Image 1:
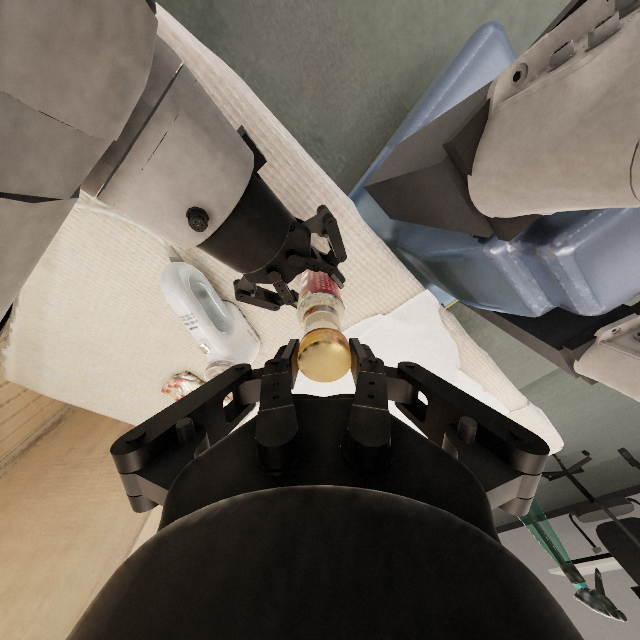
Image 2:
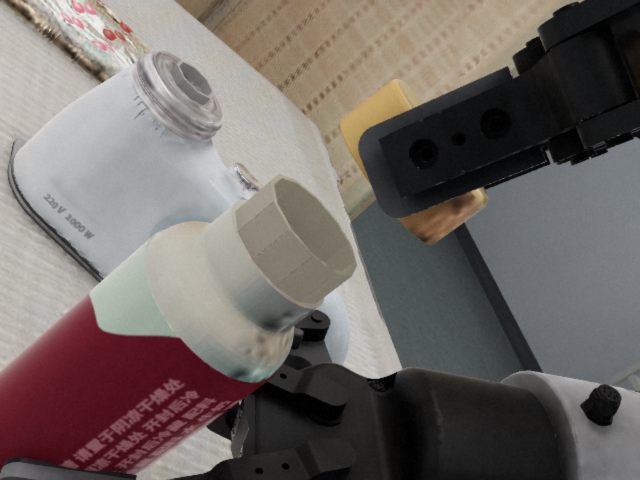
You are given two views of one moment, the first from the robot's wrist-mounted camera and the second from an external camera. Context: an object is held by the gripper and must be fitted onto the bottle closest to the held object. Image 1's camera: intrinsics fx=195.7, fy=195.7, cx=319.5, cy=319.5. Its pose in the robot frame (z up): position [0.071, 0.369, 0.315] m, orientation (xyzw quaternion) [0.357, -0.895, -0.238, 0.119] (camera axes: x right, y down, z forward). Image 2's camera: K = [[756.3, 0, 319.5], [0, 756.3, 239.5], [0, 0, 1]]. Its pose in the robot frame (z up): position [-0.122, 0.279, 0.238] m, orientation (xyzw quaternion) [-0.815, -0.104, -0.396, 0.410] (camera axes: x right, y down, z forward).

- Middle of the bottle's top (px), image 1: (322, 335)
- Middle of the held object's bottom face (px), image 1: (324, 348)
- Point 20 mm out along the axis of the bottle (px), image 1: (323, 349)
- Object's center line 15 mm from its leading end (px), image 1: (324, 360)
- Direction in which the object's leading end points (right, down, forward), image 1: [0.02, -0.49, 0.87]
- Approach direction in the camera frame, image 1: [-0.04, -0.51, 0.86]
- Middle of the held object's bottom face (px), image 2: (387, 182)
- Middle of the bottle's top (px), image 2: (315, 224)
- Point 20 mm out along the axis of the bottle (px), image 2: (370, 179)
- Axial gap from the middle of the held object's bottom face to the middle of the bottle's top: 23.4 mm
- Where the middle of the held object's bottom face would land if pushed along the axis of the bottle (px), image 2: (322, 234)
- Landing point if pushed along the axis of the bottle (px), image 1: (322, 332)
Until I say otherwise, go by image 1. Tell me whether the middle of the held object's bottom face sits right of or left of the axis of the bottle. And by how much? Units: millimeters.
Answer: Right, 0.5 mm
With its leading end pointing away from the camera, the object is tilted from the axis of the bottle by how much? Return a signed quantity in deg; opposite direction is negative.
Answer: +2
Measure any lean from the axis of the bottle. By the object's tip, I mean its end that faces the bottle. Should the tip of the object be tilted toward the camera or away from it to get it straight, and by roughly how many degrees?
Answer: Toward the camera, 2°
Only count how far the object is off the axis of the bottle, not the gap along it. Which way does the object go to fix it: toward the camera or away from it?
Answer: Away from the camera, 3.3 mm.
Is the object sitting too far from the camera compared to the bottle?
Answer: No
